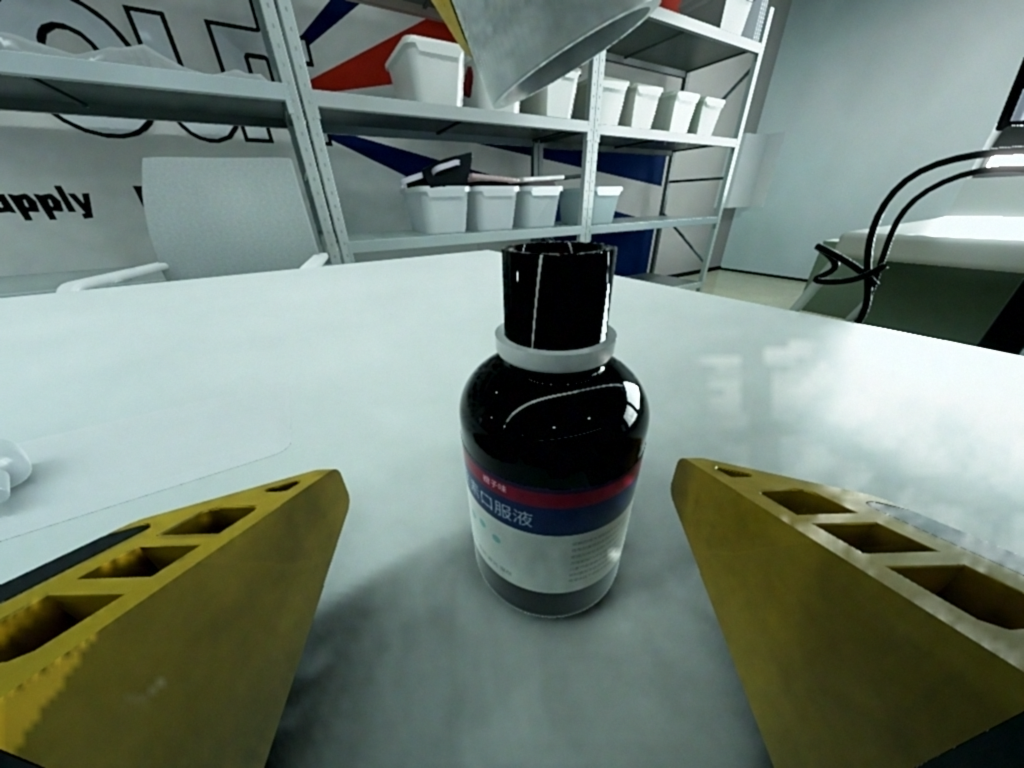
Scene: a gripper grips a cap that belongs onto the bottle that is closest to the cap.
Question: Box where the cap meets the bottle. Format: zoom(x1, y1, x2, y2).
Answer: zoom(390, 0, 820, 430)
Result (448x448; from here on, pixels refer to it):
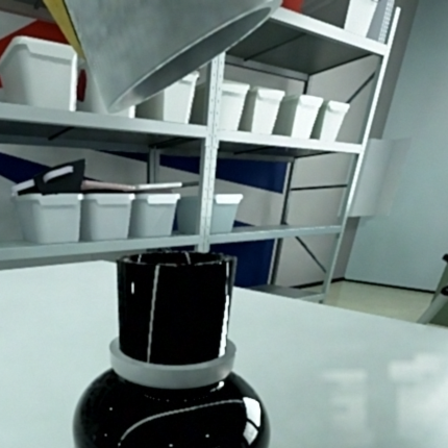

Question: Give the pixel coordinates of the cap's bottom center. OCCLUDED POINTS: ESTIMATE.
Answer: [187, 64]

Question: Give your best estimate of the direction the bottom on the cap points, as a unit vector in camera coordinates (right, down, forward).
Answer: [0.42, 0.75, 0.51]

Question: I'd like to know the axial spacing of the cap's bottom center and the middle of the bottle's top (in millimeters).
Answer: 27.6 mm

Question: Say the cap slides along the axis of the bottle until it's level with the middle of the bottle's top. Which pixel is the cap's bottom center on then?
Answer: [178, 258]

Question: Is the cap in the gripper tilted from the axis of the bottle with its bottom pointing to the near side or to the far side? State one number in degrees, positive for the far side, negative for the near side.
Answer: +8

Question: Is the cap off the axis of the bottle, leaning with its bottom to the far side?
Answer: Yes

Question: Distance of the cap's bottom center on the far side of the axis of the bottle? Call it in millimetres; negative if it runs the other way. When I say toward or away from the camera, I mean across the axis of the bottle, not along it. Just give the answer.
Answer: -1.5

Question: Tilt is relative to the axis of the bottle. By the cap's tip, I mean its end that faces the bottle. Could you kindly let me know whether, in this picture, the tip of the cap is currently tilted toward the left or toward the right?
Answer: The tip is tilted toward the right.

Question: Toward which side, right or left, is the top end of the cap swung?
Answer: left

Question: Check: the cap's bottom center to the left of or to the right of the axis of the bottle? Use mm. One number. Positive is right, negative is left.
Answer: +0.5
